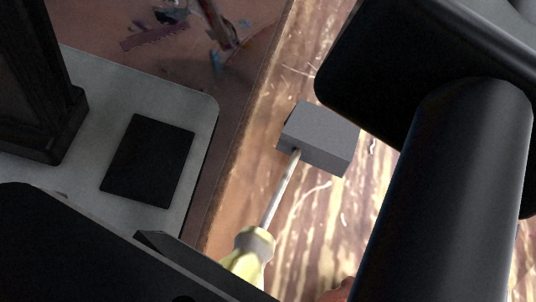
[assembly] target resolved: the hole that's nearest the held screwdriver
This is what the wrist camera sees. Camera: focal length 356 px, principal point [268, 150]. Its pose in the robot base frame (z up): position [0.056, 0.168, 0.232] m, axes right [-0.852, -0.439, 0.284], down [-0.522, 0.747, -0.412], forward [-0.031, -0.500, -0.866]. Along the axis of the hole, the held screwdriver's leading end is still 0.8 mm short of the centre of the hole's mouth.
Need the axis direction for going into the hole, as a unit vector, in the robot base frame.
[0.00, -0.96, -0.28]

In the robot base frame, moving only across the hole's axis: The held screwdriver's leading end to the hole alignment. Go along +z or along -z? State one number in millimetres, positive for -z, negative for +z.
4

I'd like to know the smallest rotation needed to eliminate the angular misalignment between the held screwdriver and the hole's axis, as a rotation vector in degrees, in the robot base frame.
[1, 0, 0]

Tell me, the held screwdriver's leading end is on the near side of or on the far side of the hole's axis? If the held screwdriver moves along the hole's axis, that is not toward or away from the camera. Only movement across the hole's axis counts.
Near side

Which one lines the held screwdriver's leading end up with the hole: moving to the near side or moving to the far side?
Far side

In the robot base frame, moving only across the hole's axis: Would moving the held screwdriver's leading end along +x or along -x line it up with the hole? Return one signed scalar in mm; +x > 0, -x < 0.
2

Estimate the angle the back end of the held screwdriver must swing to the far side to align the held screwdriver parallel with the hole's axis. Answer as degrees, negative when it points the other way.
-0.7

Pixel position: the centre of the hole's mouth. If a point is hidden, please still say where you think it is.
[294, 150]

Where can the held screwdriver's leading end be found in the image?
[299, 148]

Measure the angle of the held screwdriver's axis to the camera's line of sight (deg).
41.6

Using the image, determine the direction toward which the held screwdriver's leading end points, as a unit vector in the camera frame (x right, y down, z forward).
[0.35, -0.61, 0.72]

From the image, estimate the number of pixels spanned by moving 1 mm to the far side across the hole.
1.2

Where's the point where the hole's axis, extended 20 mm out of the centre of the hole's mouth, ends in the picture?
[284, 170]

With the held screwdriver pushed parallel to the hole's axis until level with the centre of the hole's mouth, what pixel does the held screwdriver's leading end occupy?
[299, 147]

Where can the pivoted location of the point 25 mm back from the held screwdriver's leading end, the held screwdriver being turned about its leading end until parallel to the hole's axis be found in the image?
[287, 174]

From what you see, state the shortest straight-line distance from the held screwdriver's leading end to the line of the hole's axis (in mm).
5
